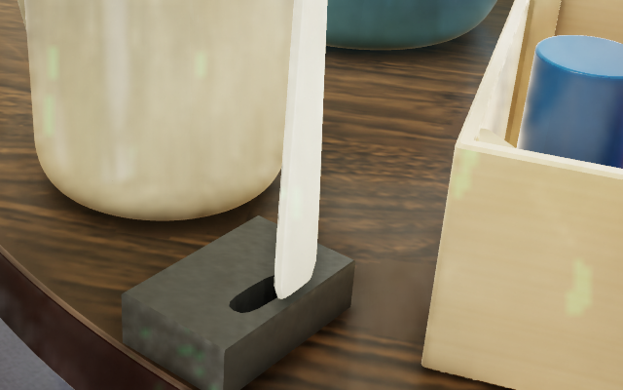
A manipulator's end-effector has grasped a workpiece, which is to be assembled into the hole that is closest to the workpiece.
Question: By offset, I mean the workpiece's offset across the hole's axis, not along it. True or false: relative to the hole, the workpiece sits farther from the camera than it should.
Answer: True
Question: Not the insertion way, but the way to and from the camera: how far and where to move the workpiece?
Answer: 1 mm closer to the camera
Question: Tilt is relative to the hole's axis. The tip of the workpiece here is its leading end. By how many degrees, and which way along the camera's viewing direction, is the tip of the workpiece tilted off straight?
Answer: 5° away from the camera
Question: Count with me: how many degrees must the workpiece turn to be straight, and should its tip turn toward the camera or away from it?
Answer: 5 degrees, toward the camera.
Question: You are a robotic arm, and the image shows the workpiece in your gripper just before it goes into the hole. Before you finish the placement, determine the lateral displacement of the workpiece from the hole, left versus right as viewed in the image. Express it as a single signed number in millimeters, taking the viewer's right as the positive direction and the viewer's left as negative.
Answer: +8 mm
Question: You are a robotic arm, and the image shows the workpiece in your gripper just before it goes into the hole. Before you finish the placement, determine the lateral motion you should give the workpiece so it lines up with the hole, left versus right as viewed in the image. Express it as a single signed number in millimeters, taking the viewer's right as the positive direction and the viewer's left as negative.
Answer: -8 mm
